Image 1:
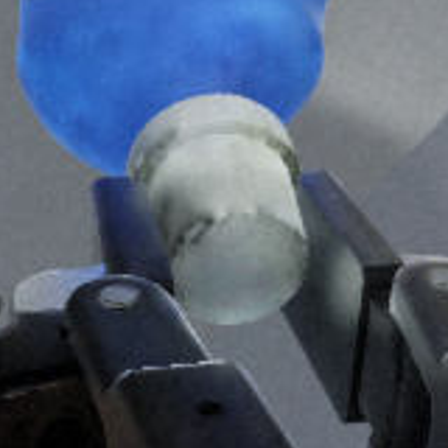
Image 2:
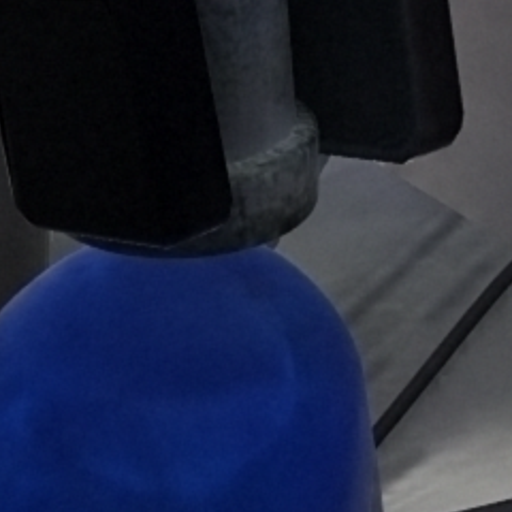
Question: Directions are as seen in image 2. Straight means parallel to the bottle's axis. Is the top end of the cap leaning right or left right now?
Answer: Left
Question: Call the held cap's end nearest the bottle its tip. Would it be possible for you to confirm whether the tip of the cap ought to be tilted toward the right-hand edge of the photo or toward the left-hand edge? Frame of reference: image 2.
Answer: It ought to be tilted toward the left-hand edge.
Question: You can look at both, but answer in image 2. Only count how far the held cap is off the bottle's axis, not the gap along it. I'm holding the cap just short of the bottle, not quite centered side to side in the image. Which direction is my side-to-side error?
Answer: Rightward.
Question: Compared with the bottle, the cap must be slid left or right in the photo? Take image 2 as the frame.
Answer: Left
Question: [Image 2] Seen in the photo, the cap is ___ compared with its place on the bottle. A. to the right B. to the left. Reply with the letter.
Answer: A
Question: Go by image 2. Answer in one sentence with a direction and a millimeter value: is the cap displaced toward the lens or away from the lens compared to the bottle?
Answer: It is displaced 6.9 mm away from the lens.
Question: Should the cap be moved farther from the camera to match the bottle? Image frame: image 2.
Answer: No
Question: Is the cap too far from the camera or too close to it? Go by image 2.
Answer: Too far from the camera, by 6.9 mm.
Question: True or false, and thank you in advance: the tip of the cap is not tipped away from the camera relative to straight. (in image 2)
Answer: True
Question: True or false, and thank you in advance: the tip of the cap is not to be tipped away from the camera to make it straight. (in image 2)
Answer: False
